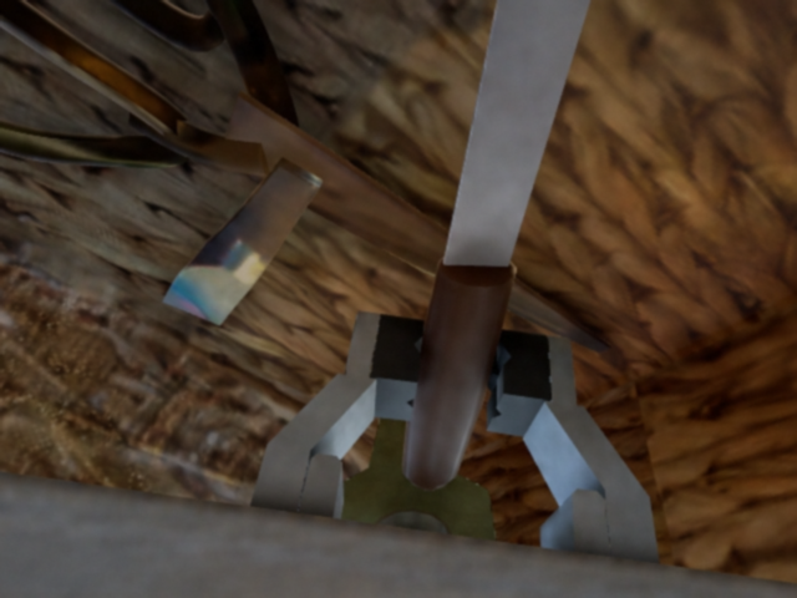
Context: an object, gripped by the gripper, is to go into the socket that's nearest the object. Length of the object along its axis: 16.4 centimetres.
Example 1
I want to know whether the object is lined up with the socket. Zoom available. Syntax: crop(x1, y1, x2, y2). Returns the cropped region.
crop(270, 318, 550, 598)
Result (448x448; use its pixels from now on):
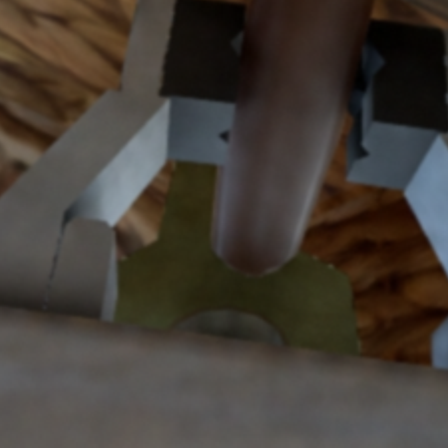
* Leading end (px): (253, 251)
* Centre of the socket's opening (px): (226, 350)
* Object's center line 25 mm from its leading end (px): (270, 183)
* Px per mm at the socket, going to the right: 5.3
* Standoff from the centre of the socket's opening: 17 mm
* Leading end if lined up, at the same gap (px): (234, 315)
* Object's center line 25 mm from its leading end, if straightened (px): (271, 182)
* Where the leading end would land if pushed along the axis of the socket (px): (244, 289)
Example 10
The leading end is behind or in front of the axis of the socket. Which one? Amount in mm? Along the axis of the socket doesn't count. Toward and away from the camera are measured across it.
13 mm behind
